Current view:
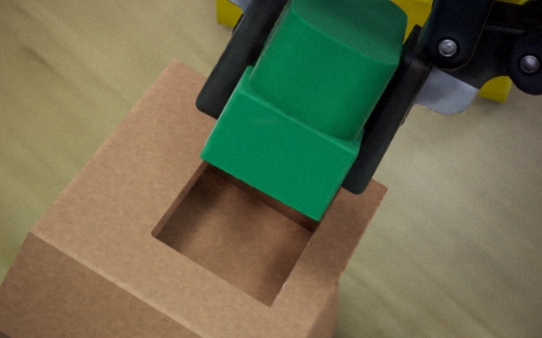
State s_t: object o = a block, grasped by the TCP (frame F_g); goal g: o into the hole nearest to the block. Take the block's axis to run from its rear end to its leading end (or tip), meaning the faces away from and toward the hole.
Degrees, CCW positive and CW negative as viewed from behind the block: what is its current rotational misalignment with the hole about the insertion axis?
5°
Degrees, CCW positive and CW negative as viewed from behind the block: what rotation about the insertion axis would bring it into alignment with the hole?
-5°
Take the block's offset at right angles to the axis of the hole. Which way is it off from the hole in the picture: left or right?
Left
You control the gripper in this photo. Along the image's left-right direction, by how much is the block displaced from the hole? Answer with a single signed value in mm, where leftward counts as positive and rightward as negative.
+3 mm
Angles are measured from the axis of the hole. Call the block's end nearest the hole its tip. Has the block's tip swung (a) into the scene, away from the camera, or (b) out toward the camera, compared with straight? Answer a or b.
b
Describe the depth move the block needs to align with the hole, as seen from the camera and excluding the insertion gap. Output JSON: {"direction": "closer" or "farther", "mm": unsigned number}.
{"direction": "farther", "mm": 2}
